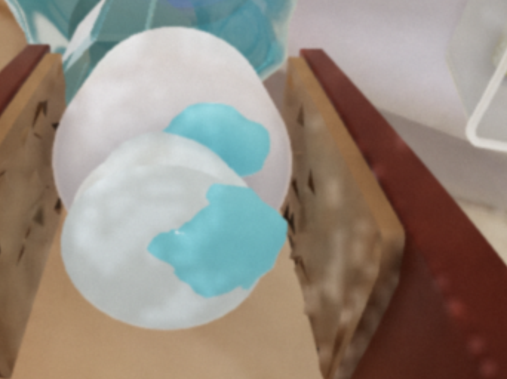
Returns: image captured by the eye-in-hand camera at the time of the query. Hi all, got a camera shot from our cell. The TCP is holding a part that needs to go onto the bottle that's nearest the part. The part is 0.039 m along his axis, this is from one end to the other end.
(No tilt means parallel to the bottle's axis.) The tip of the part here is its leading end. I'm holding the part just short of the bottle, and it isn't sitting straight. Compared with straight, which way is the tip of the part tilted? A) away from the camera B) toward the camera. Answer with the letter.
A

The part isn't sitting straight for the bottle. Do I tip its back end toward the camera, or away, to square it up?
Away

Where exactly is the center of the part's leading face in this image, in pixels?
x=174, y=120

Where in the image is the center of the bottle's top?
x=124, y=94

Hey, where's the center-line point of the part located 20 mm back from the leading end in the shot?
x=171, y=172

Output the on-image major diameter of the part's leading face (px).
186

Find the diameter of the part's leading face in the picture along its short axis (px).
174

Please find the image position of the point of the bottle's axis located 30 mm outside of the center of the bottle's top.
x=97, y=218

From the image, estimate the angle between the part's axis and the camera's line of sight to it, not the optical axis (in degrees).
19

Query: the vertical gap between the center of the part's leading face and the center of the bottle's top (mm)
7.0

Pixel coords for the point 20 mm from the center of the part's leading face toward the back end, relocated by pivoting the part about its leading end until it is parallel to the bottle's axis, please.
x=169, y=207

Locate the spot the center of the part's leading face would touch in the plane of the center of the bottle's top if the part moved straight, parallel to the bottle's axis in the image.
x=175, y=97

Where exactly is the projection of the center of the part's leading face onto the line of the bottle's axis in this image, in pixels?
x=119, y=117
